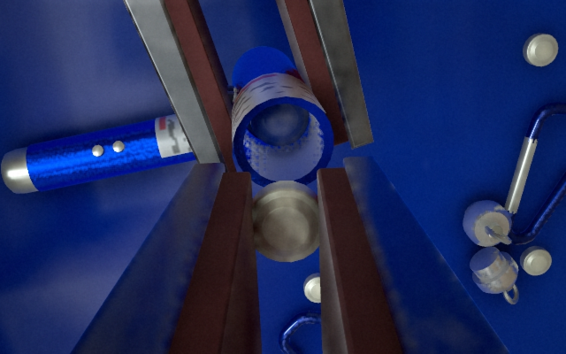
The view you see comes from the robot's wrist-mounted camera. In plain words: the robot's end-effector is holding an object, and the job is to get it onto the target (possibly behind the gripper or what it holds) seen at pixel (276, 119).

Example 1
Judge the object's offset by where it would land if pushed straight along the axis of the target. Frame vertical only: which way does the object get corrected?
Toward the top

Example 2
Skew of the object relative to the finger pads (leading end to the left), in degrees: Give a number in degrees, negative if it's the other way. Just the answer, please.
-1

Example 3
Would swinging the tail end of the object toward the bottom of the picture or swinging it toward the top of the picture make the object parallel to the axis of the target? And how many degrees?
0 degrees
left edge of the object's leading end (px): [247, 216]
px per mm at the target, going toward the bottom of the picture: 6.6

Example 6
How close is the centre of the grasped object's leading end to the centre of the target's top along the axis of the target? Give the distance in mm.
Can't tell exactly when looking along the axis: probably 18 to 29 mm. A side view would settle it.
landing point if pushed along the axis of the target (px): [276, 158]
